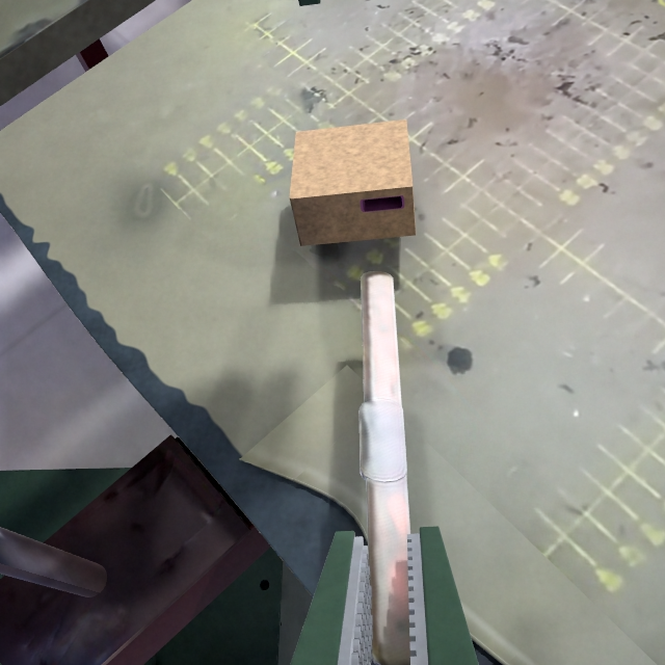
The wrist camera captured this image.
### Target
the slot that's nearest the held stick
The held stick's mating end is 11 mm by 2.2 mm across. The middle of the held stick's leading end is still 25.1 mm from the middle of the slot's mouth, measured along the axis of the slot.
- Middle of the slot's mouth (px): (382, 204)
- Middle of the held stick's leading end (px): (376, 272)
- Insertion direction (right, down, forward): [0.02, -0.74, 0.67]
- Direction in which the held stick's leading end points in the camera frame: [0.01, -0.77, 0.63]
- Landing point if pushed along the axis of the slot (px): (374, 225)
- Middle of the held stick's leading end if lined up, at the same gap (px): (384, 251)
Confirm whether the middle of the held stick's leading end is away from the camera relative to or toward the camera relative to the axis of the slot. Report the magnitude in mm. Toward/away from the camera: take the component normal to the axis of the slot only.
Away, 9.6 mm
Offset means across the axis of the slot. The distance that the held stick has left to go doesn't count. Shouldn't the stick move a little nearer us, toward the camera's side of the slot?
Yes
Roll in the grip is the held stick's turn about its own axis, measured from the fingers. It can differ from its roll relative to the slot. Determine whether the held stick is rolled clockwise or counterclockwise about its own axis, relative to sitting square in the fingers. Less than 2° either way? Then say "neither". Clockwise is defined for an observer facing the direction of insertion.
Clockwise
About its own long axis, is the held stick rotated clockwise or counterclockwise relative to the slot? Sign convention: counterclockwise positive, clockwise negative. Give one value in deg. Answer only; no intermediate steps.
-10
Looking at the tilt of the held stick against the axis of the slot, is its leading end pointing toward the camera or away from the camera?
Toward
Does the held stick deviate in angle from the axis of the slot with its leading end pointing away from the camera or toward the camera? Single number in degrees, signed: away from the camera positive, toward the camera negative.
-3
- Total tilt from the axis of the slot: 3°
